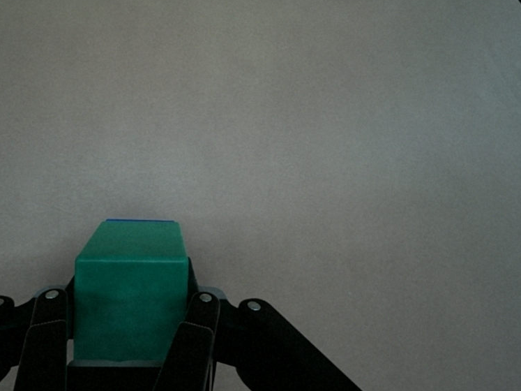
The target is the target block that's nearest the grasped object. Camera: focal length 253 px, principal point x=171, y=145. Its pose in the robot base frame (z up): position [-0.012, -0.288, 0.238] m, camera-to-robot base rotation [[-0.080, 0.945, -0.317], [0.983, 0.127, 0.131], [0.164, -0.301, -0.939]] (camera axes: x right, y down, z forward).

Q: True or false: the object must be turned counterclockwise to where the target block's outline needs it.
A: False
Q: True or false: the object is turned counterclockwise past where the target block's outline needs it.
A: True
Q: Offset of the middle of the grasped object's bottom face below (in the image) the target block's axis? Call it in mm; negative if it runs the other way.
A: 0.1
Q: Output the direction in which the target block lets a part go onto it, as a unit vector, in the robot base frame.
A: [0.00, 0.00, -1.00]
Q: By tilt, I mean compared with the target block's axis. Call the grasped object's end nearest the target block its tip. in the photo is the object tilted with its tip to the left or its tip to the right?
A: right
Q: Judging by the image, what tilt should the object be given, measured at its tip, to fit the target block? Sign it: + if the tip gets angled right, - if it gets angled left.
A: -6°
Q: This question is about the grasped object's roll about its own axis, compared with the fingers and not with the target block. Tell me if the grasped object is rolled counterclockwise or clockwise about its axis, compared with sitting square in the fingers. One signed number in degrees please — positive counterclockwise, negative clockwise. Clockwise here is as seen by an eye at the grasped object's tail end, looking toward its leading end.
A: 1
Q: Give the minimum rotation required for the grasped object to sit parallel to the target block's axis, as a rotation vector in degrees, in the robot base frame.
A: [-5, -20, 0]
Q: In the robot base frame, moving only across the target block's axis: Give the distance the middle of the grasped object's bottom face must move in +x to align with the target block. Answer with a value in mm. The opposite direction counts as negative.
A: -0.1
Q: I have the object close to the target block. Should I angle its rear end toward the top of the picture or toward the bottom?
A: Top
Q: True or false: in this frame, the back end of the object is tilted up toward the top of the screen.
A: False
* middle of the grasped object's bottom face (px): x=139, y=259
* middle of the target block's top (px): x=139, y=257
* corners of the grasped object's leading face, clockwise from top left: x=101, y=220, x=179, y=221, x=177, y=298, x=99, y=298
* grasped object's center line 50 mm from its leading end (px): x=130, y=314
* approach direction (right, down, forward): [-0.16, 0.30, 0.94]
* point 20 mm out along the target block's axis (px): x=140, y=260
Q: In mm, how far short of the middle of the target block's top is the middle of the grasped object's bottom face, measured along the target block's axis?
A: Can't tell exactly when looking along the axis: probably 6 to 26 mm. A look from the side would settle it.
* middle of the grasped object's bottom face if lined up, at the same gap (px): x=139, y=259
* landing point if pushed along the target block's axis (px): x=138, y=257
